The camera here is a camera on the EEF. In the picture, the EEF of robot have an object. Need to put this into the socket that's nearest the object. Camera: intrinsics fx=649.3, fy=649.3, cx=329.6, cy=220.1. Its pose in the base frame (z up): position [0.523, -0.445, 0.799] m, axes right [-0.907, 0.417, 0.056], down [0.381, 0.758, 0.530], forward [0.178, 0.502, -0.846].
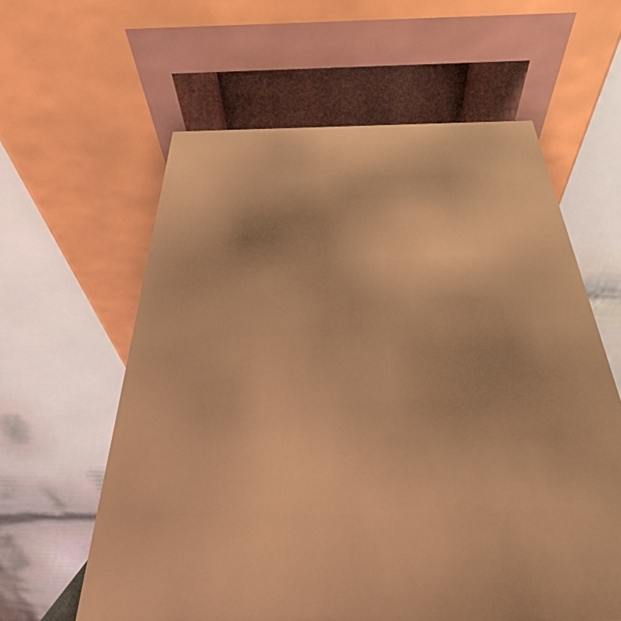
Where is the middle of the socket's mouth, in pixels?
[350, 244]
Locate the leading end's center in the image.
[352, 285]
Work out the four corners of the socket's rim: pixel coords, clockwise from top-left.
[171, 73], [530, 60], [458, 346], [243, 354]
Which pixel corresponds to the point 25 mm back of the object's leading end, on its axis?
[358, 414]
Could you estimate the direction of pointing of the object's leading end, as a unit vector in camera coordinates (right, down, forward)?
[-0.02, -0.77, 0.63]
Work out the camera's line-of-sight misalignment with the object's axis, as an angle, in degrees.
56
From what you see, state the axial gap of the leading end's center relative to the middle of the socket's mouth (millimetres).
6.5
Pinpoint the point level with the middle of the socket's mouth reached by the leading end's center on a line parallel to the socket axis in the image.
[350, 258]
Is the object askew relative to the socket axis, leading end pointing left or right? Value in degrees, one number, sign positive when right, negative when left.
1
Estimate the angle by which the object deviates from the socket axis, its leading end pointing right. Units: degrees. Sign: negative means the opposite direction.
1
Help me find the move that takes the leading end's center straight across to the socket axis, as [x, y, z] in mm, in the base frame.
[-1.6, -3.8, 1.3]
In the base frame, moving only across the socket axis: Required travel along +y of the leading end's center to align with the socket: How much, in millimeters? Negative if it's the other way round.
-3.8
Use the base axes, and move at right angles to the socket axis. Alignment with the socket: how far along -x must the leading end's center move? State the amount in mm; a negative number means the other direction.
1.6
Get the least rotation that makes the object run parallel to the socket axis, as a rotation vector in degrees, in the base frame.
[1, -1, 0]
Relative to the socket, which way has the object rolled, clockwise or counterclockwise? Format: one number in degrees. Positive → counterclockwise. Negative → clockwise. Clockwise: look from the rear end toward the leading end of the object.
0
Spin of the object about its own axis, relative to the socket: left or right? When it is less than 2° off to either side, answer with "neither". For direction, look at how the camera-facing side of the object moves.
neither
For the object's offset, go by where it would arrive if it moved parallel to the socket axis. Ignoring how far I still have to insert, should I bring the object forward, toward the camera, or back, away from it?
I should bring it forward.
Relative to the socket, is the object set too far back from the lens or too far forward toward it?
Too far back from the lens, 4.3 mm.
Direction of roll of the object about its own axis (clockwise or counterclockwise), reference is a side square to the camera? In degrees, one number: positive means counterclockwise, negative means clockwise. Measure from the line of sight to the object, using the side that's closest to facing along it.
-1
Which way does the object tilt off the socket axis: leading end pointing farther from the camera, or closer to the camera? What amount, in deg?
1° closer
